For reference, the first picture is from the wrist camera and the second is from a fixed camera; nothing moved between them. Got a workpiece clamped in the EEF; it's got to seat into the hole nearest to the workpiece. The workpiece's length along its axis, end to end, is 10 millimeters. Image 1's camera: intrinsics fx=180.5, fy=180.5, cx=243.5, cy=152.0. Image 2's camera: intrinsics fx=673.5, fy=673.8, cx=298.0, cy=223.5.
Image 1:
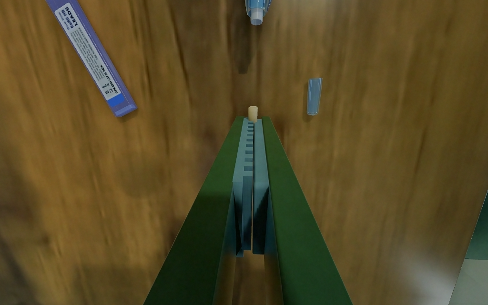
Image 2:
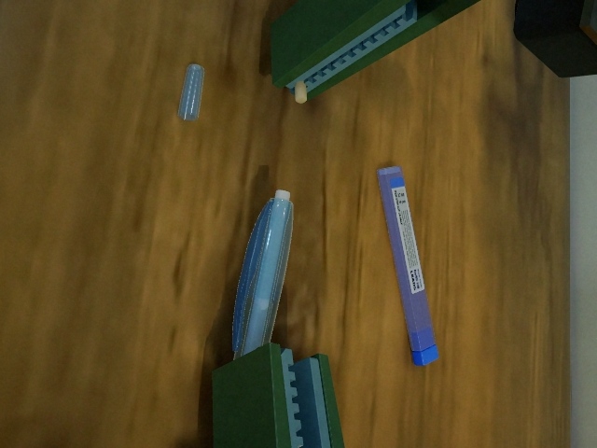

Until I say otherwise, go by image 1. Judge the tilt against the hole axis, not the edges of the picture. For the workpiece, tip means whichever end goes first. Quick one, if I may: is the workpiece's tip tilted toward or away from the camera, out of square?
Toward

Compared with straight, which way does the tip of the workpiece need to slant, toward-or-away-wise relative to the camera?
Away from the camera
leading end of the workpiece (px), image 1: (253, 107)
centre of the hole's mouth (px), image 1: (256, 22)
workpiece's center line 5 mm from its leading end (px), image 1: (252, 119)
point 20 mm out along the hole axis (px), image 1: (255, 80)
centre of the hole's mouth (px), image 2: (283, 192)
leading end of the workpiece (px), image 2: (301, 100)
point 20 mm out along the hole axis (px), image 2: (295, 128)
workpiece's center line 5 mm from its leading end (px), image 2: (300, 87)
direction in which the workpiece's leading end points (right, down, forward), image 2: [0.05, 0.90, -0.43]
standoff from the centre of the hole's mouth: 30 mm
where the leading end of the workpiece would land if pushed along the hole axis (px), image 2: (283, 193)
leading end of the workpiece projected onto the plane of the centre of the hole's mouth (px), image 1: (254, 23)
